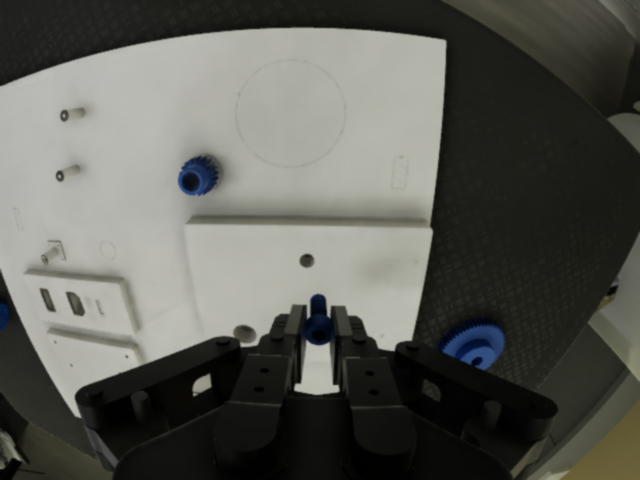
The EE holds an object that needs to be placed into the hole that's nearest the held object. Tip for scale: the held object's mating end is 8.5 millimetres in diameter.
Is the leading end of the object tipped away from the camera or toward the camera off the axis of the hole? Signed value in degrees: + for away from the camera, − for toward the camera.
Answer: 0

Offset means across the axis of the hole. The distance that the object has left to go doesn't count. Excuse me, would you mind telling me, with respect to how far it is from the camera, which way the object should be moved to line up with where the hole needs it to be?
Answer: Nearer the camera

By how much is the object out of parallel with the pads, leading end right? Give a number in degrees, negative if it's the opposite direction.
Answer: -2

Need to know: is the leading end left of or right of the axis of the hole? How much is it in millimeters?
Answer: 6.8 mm right

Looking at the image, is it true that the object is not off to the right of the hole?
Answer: No
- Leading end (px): (318, 299)
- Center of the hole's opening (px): (307, 261)
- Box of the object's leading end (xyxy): [310, 293, 326, 306]
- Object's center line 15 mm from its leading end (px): (318, 317)
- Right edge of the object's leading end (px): (326, 300)
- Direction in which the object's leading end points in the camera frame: [-0.02, -0.40, 0.91]
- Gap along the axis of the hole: 32.0 mm
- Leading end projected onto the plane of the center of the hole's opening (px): (318, 270)
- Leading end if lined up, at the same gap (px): (305, 289)
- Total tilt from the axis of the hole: 1°
